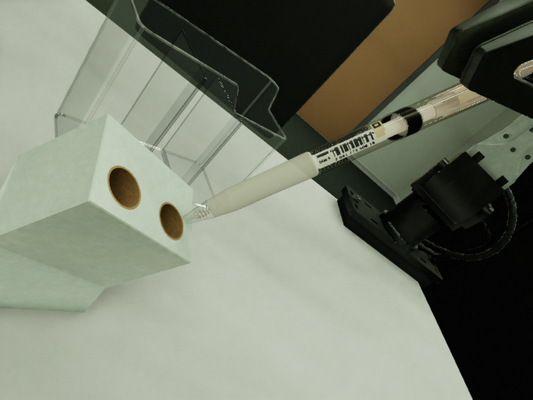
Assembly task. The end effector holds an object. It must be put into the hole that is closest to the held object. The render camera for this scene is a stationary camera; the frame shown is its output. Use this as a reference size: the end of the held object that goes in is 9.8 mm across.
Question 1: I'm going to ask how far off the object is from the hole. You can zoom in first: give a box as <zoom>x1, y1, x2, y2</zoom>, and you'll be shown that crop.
<zoom>140, 160, 270, 290</zoom>
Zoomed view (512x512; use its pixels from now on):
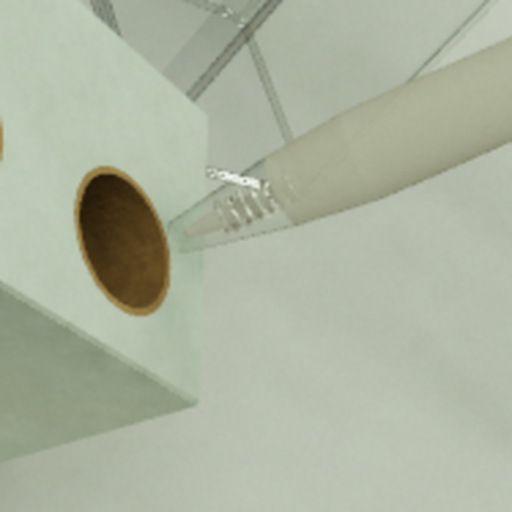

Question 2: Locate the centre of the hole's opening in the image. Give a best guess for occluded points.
(124, 240)

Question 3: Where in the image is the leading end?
(174, 238)

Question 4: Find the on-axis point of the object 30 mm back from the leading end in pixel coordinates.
(441, 120)

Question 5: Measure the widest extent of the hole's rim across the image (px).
141 px

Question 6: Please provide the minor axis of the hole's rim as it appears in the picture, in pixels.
77 px

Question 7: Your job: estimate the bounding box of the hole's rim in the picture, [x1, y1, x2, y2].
[79, 173, 166, 308]

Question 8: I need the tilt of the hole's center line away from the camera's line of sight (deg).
58°

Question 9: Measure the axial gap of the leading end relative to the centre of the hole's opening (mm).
2.8 mm

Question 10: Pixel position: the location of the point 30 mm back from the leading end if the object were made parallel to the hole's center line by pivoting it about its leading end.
(437, 151)

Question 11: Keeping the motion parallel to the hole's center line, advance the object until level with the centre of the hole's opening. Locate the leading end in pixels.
(151, 246)

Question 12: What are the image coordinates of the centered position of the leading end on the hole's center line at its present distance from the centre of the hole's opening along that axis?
(148, 232)

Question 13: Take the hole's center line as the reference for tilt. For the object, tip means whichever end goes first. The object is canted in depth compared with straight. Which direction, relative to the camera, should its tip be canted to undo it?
Away from the camera

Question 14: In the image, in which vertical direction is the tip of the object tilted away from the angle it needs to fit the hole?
Down

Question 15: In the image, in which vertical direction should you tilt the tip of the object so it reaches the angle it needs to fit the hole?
Up

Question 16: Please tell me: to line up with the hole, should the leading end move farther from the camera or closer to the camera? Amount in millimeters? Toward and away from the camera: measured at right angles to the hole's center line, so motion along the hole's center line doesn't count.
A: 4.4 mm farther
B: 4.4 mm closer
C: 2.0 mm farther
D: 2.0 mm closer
B

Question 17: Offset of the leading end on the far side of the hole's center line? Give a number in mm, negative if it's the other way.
+4.4

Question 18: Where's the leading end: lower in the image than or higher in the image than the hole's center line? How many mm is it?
Lower, 1.4 mm

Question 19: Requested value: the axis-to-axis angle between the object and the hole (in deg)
15°
